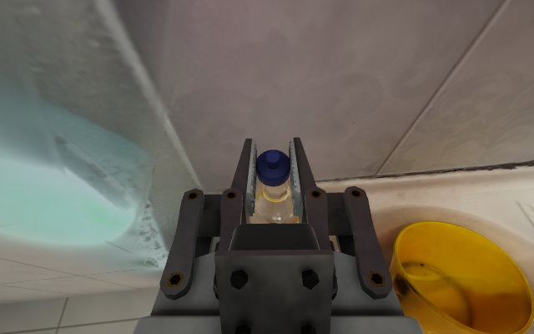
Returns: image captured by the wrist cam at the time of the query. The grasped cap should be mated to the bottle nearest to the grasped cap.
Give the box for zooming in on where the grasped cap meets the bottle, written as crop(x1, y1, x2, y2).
crop(220, 130, 320, 230)
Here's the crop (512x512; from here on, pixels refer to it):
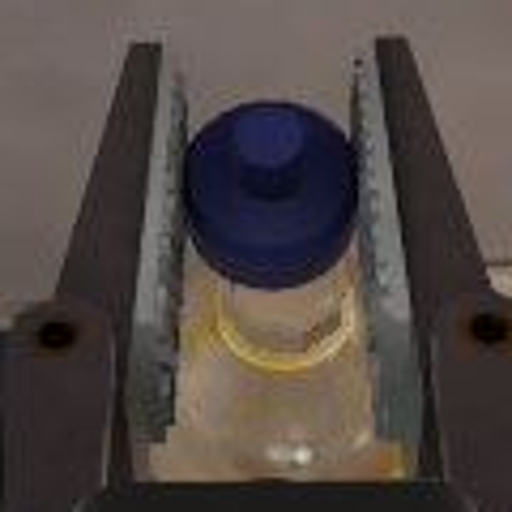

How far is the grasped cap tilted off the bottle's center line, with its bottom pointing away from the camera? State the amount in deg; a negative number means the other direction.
6

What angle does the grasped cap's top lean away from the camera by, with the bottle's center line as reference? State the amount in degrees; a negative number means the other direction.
-6

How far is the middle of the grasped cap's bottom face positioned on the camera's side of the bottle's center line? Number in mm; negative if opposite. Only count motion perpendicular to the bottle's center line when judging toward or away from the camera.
-2.9

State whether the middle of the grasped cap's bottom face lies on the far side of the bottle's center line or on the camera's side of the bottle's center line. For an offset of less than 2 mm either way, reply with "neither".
far side
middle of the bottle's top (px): [285, 277]
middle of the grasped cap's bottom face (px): [271, 210]
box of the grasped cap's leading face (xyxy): [184, 134, 357, 291]
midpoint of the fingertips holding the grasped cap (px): [269, 119]
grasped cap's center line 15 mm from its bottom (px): [269, 161]
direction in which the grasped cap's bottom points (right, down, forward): [0.04, 0.45, 0.89]
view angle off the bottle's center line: 28°
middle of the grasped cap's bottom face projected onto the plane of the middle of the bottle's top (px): [271, 260]
